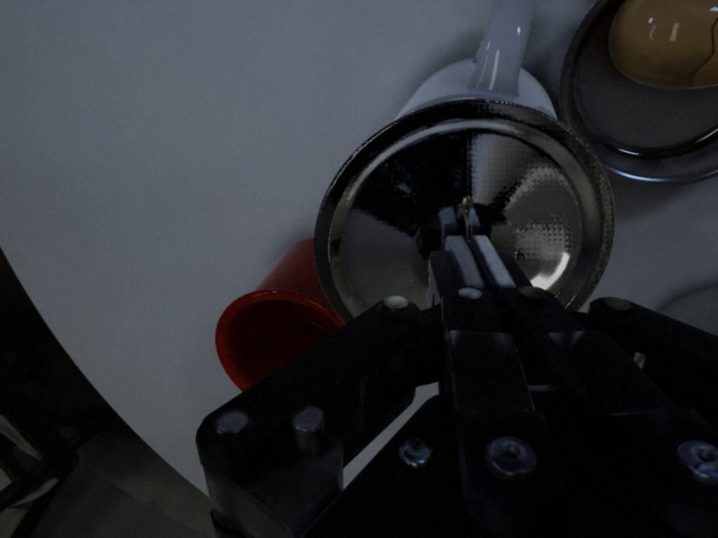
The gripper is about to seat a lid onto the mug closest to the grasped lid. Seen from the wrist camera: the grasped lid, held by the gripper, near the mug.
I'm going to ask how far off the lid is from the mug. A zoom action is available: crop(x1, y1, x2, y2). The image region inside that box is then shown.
crop(250, 70, 650, 470)
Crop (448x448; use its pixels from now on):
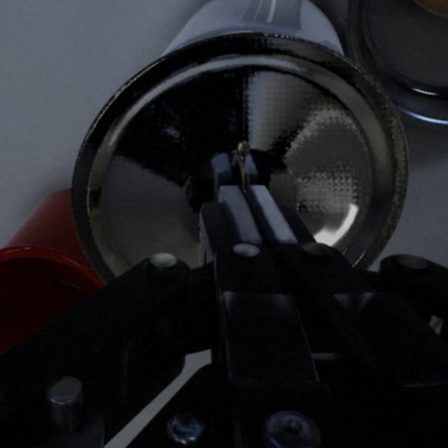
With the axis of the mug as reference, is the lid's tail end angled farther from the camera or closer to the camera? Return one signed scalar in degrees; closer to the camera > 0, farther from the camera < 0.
1
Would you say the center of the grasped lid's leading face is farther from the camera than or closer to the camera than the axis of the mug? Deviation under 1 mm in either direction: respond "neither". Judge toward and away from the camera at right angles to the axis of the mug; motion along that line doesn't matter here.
Farther
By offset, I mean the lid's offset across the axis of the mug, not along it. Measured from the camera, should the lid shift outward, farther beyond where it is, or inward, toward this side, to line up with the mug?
Inward
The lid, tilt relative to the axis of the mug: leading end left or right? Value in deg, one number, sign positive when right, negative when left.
-14
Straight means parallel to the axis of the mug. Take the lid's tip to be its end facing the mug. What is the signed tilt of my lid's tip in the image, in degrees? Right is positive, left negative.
-14°
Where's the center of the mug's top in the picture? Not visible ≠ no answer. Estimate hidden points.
(238, 150)
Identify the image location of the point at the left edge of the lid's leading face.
(97, 189)
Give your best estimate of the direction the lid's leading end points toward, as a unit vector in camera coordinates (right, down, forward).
[0.01, -0.50, 0.87]
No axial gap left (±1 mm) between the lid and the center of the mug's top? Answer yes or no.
No
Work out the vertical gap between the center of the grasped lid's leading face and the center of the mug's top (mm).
28.5 mm
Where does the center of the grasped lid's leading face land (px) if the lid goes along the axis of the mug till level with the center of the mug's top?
(242, 161)
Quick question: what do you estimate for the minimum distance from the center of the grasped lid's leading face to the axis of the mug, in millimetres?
4.3 mm
